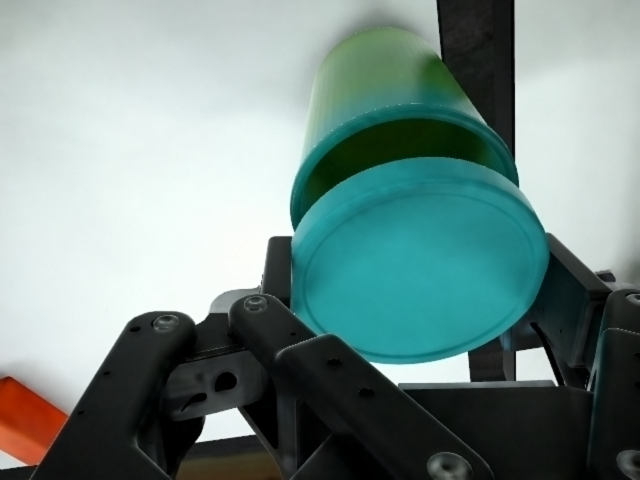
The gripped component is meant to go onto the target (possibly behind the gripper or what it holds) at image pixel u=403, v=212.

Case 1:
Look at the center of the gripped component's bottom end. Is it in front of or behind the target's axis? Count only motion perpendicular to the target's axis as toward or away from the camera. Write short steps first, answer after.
Leading end at [411, 262], target at [403, 212]
Gap along the axis ≈ 10.5 mm
Pushed straight on, it lands at [406, 238]
Its miss has a component of 26.6 px away from the viewer
Scale that way ≈ 2.52 px/mm
Offset = 26.6 / 2.52 = 10.6 mm
Final answer: behind
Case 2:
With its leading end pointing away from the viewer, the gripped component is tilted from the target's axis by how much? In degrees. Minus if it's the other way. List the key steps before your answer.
If it were straight, the gripped component would be seen about 45° from end-on
It's seen about 45° from end-on
Its rear end leans 45 - 45 = 0°
Final answer: 0
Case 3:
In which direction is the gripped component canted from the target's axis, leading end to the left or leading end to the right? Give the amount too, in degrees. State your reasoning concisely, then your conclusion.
Leading end at [411, 262]
10 mm back along its center line: [417, 287]
If it were straight, that would be at [417, 287]
The difference has a component of 0.8 px to the right
At about 3.66 px/mm, that's 0.8 / 3.66 = 0.2 mm
Its rear end leans asin(0.2 / 10) = 1° that way, so its leading end points to the left
Final answer: 1 deg left
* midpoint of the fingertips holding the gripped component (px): [404, 250]
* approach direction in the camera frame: [-0.02, -0.67, 0.75]
